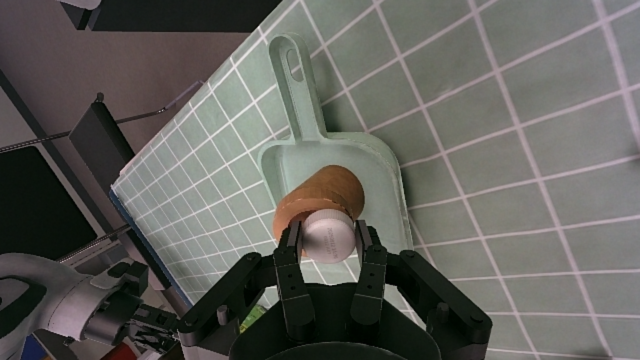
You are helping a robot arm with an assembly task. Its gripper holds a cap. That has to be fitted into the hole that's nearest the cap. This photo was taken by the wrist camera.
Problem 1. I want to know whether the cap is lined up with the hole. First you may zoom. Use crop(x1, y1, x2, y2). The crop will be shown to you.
crop(260, 150, 390, 280)
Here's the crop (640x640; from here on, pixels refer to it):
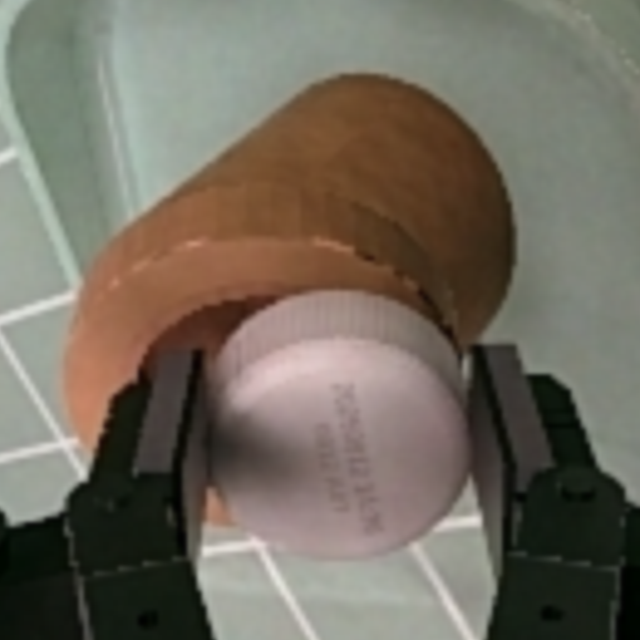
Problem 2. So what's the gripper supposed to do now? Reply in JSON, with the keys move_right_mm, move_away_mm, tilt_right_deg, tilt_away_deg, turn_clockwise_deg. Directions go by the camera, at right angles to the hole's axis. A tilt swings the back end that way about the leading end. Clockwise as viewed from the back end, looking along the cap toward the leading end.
{"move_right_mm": -12.0, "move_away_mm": 5.1, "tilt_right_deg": 0, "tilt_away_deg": 8, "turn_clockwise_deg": 0}
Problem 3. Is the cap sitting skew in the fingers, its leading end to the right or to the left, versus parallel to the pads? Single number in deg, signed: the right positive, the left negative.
0
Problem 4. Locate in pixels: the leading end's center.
(336, 399)
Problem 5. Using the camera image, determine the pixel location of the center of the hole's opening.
(263, 396)
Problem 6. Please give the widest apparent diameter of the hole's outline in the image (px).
256
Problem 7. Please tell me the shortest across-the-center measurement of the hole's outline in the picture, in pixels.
187
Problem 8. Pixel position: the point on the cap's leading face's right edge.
(466, 398)
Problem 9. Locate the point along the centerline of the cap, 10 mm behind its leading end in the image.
(338, 437)
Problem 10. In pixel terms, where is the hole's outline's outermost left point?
(135, 397)
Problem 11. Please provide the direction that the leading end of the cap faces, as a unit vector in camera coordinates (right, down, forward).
[0.00, -0.42, 0.91]
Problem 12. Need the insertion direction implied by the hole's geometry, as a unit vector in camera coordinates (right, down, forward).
[0.00, -0.55, 0.84]
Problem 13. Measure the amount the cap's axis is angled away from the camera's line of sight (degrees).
36
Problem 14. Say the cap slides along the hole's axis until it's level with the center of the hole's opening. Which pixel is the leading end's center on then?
(335, 372)
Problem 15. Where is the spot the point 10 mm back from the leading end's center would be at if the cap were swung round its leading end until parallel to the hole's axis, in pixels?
(338, 445)
